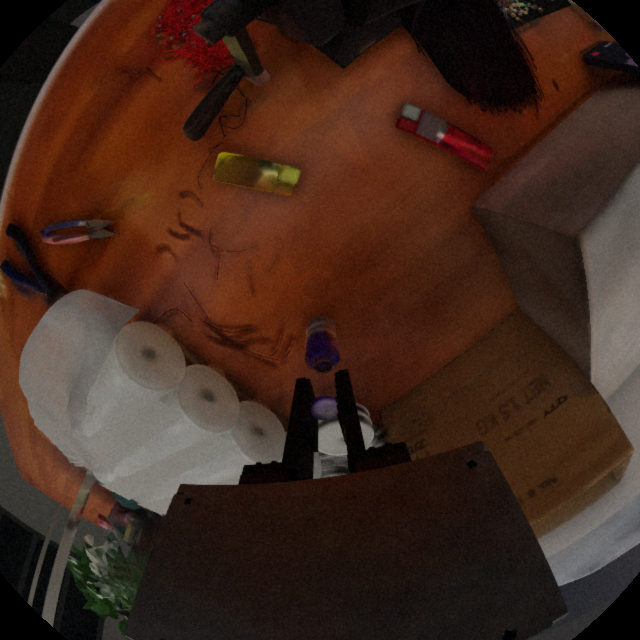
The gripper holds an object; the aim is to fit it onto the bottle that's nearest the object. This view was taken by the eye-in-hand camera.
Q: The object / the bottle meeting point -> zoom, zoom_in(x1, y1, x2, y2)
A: zoom_in(270, 340, 370, 440)
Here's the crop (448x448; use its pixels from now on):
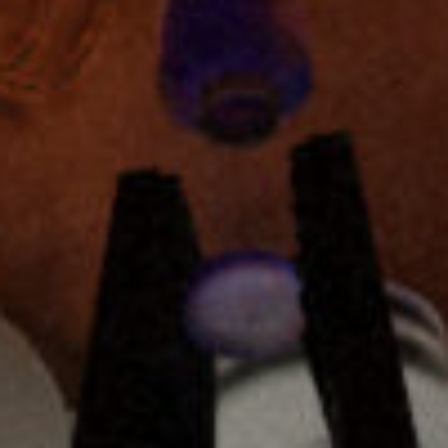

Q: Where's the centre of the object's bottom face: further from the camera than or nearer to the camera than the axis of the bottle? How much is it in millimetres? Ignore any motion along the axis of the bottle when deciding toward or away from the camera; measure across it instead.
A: 6.5 mm further

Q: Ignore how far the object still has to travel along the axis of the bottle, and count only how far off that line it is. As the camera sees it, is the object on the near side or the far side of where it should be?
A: the far side

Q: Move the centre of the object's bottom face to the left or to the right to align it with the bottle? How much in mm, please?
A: 0.6 mm right

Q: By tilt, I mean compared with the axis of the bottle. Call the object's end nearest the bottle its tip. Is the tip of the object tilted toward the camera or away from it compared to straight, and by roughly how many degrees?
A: Away from the camera, 12.7°

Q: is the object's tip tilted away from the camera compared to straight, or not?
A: yes

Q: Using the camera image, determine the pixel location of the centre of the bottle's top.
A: (238, 120)

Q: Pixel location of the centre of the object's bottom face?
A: (247, 290)

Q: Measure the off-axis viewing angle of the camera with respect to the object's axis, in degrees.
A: 36.6

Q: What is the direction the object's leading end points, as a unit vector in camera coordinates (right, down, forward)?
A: [0.01, -0.33, 0.94]

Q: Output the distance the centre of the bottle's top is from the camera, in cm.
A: 19.8 cm

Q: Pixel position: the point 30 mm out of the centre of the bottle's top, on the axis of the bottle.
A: (249, 261)

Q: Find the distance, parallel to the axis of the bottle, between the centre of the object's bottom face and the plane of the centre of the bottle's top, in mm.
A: 29.7 mm

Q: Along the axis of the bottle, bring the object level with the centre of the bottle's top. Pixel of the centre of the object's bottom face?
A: (236, 150)

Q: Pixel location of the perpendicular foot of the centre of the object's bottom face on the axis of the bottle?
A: (249, 260)
